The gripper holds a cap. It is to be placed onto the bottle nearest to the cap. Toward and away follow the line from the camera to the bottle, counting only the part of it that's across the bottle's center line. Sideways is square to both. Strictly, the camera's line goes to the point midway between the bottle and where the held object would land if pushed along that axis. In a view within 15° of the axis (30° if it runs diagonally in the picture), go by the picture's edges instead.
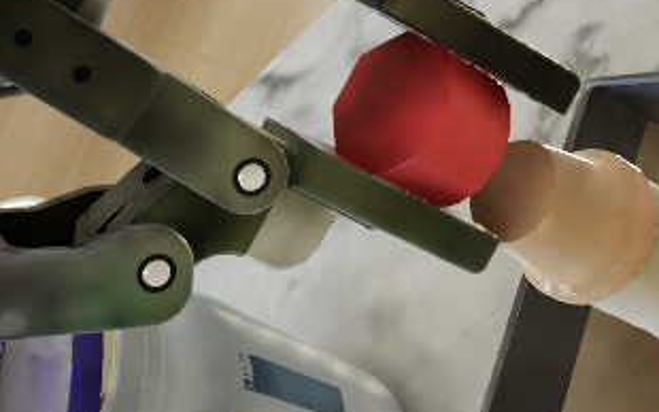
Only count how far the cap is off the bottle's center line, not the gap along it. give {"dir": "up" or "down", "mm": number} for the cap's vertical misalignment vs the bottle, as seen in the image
{"dir": "up", "mm": 3.2}
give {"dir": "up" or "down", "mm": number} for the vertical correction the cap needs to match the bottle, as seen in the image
{"dir": "down", "mm": 3.2}
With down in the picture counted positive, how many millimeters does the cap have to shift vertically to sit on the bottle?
3.2 mm
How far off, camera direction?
5.1 mm too far from the camera.
